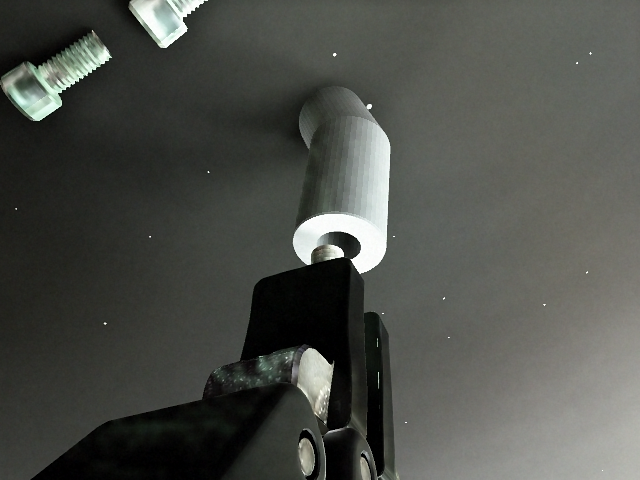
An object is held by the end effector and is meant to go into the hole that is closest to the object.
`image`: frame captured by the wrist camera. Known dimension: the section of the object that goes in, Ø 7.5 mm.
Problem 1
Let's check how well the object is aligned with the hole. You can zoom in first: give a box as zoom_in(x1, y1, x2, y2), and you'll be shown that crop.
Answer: zoom_in(290, 200, 390, 300)
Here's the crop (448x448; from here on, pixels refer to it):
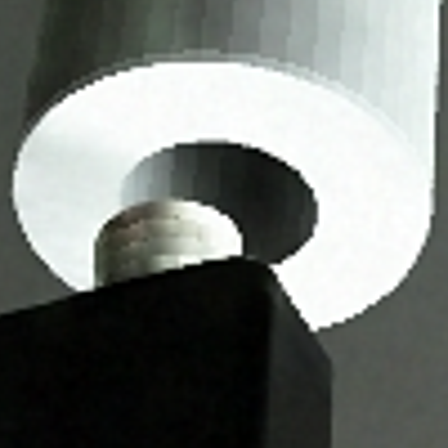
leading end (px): [167, 251]
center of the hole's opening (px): [218, 208]
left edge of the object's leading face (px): [93, 247]
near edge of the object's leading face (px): [173, 199]
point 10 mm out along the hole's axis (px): [201, 358]
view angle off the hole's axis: 49 deg
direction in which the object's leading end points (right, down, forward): [0.00, -0.72, 0.70]
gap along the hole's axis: 5 mm
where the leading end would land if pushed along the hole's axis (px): [177, 178]
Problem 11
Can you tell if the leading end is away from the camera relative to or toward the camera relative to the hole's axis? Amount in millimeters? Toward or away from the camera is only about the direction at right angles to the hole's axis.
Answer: toward, 2 mm
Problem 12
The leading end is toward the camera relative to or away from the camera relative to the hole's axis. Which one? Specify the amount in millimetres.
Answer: toward, 2 mm
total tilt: 7 deg
